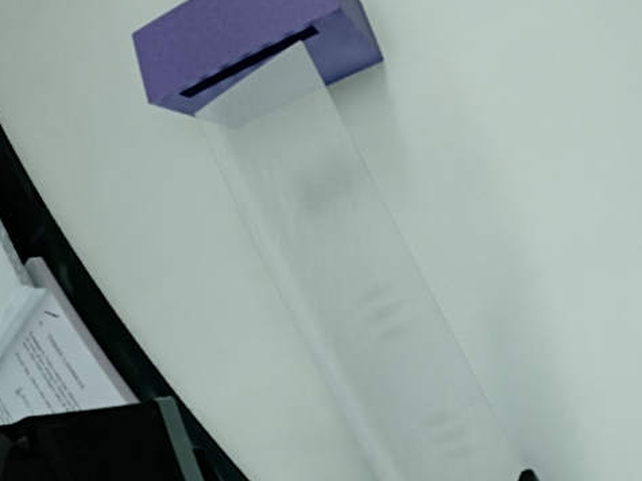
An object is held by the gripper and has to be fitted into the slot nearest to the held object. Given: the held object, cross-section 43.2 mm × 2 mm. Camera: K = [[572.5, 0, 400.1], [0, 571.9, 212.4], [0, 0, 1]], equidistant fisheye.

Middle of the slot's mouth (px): (246, 63)
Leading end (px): (246, 78)
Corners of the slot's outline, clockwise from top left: (177, 94), (312, 25), (320, 32), (189, 98)
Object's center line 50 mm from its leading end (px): (314, 219)
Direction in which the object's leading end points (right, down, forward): [-0.46, -0.89, 0.07]
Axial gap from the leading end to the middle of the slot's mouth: 2.5 mm
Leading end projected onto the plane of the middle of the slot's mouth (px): (243, 71)
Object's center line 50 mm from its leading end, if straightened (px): (296, 227)
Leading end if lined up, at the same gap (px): (249, 70)
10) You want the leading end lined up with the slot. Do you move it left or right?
Right
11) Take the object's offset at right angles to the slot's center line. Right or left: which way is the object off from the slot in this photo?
It's off to the left.
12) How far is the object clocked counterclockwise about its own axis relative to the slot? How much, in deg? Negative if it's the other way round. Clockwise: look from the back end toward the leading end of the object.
4
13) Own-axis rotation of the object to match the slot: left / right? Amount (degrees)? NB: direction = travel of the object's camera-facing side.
Right, 4°
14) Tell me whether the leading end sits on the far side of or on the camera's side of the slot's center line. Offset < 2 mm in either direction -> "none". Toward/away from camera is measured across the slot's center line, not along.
Far side
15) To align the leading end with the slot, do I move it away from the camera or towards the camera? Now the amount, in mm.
Towards, 6.0 mm
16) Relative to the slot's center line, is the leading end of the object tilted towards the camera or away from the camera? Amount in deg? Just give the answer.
Away, 1°
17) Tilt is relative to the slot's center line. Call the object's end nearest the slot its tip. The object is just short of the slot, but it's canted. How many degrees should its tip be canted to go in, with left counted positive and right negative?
-7°
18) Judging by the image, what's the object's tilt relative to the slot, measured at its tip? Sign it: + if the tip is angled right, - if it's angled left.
-7°
